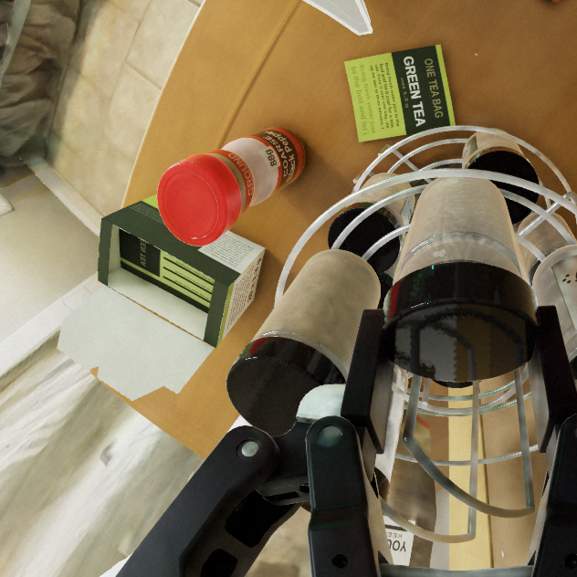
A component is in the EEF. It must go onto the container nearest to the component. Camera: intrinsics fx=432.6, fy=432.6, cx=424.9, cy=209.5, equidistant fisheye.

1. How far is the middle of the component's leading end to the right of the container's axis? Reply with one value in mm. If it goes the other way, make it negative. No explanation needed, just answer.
+0.2
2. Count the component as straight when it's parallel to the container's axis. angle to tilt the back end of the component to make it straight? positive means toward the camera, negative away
+22°
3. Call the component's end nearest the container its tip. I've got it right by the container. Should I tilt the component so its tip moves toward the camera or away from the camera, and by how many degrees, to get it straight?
Tip away from the camera, 22°
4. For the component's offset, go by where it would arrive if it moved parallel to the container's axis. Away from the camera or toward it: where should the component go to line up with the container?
Away from it
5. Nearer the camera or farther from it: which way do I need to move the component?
Farther from it.
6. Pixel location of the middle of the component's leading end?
[460, 311]
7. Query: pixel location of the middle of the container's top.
[460, 296]
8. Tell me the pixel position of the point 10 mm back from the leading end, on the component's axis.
[460, 340]
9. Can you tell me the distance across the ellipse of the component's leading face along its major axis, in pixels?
153
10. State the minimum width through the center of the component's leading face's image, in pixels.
88
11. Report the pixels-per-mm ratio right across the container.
3.2
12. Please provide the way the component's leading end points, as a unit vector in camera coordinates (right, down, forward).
[0.04, -0.67, 0.74]
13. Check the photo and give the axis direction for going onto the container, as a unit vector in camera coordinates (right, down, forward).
[0.09, -0.33, 0.94]
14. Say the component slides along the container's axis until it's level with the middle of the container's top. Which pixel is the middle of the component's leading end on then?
[461, 294]
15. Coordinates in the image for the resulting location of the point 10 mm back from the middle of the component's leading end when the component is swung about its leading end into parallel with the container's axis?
[460, 331]
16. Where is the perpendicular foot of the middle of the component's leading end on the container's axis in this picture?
[459, 314]
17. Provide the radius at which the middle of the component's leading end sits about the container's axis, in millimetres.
0.9
